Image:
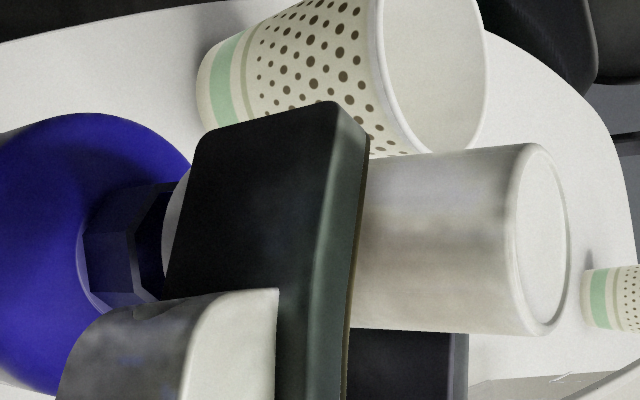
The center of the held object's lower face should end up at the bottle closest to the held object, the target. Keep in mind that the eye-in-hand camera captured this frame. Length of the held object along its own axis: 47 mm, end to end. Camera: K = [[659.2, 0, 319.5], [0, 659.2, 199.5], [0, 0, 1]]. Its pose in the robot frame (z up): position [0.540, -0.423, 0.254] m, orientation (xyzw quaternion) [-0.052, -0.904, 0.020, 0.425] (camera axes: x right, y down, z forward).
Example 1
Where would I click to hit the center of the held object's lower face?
(233, 246)
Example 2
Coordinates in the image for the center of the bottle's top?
(188, 249)
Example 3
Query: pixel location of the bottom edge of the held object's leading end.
(236, 342)
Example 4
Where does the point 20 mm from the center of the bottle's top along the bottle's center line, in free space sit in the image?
(280, 245)
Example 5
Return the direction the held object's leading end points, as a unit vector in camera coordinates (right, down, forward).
[-0.81, 0.06, 0.59]
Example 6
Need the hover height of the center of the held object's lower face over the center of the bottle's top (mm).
8.3
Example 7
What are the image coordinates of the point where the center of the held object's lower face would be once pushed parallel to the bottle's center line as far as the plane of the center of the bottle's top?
(198, 248)
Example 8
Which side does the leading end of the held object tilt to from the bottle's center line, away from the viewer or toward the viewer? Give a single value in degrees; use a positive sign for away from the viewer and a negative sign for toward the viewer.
-3.8
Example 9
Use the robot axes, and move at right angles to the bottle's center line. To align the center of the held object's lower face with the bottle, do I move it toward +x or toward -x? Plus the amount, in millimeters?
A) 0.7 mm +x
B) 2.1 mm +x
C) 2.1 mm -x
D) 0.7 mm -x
B
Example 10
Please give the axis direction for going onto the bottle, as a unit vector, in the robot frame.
[0.00, 0.00, -1.00]
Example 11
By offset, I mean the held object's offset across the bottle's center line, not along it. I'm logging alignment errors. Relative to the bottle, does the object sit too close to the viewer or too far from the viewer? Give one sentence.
It sits too far from the viewer.
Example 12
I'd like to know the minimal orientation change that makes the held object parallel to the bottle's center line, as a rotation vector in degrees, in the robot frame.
[1, 4, 0]
